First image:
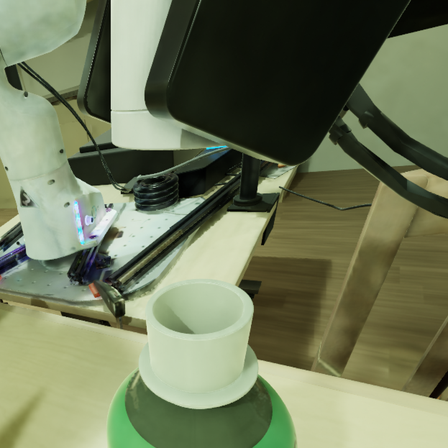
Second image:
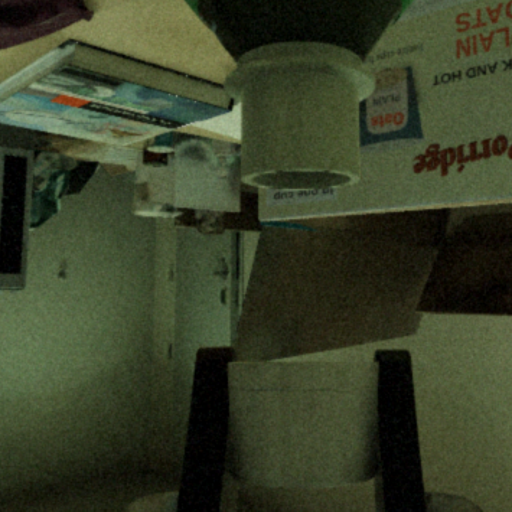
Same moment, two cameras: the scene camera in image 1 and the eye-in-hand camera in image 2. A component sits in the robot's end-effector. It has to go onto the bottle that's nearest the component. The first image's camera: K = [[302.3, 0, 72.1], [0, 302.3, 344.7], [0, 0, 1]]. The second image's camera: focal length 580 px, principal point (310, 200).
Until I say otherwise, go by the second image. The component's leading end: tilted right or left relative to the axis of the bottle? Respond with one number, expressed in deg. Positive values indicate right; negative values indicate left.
1

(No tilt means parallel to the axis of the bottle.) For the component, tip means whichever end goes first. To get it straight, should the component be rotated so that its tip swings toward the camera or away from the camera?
Toward the camera

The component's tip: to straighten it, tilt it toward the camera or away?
Toward, by 7°.
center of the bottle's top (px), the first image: (196, 305)
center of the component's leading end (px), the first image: (202, 131)
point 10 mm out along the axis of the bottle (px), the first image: (197, 270)
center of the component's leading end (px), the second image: (303, 361)
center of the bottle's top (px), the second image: (300, 180)
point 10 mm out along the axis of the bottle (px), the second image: (301, 227)
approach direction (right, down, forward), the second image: [-0.01, -0.99, 0.14]
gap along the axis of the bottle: 37.2 mm
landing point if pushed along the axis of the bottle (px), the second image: (301, 180)
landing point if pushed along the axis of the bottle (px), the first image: (196, 306)

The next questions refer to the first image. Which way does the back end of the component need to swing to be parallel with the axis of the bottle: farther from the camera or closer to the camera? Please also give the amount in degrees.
4 degrees closer
